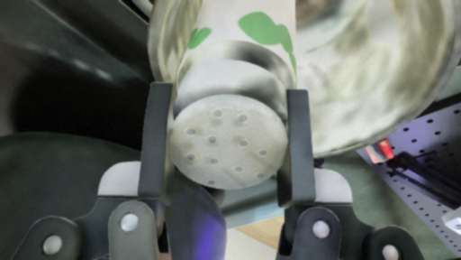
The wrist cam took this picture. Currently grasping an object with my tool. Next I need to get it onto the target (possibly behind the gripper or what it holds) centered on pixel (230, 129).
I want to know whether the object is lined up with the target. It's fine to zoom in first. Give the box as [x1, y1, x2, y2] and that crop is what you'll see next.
[110, 20, 320, 230]
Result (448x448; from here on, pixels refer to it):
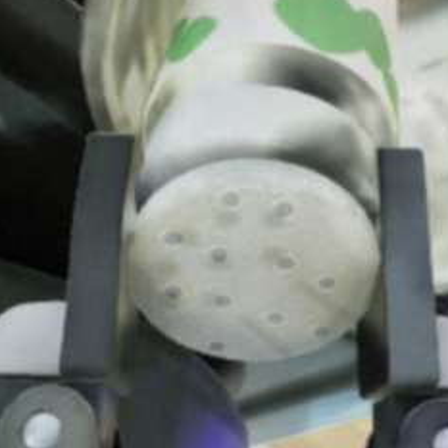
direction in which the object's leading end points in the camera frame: [0.01, -0.64, 0.77]
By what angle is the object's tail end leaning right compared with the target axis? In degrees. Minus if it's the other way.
5
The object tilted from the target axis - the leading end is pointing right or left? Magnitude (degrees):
left, 5°
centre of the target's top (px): x=257, y=234
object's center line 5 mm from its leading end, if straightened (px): x=249, y=285
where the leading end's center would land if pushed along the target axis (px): x=256, y=235
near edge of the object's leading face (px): x=265, y=155
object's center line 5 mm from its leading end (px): x=252, y=281
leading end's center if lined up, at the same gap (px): x=253, y=257
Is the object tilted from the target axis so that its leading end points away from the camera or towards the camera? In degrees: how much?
away, 12°
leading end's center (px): x=253, y=259
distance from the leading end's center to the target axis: 0.5 mm
